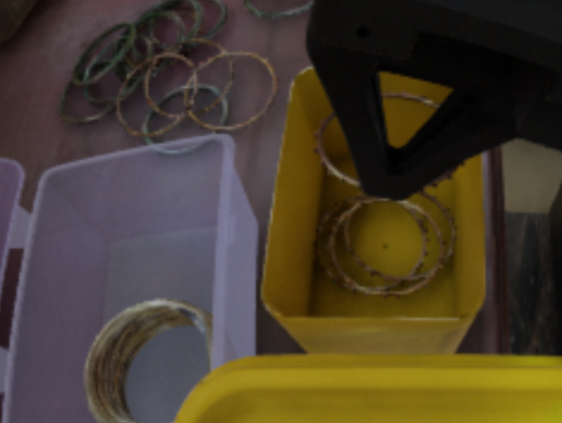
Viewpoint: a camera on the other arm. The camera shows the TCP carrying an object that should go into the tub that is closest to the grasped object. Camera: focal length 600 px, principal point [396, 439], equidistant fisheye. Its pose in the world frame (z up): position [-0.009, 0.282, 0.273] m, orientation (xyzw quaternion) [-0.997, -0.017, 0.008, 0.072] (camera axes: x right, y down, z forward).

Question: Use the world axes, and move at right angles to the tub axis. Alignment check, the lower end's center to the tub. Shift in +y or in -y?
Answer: -y
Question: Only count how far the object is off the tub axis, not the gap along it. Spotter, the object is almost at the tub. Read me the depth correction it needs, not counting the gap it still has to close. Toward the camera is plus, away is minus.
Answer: +2 mm
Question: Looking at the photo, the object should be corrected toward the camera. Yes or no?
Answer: Yes
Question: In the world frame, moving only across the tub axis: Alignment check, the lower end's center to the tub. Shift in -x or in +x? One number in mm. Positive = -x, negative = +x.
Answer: 6
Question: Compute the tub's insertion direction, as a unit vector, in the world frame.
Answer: [0.00, 0.00, -1.00]
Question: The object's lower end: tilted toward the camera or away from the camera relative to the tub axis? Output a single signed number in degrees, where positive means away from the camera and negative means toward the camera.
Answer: -10
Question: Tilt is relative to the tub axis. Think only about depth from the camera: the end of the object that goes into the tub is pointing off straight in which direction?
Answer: Toward the camera
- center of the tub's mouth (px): [378, 175]
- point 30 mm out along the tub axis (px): [375, 130]
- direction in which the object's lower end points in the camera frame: [-0.03, 0.32, 0.95]
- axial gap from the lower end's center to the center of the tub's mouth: 21 mm
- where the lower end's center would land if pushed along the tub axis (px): [393, 170]
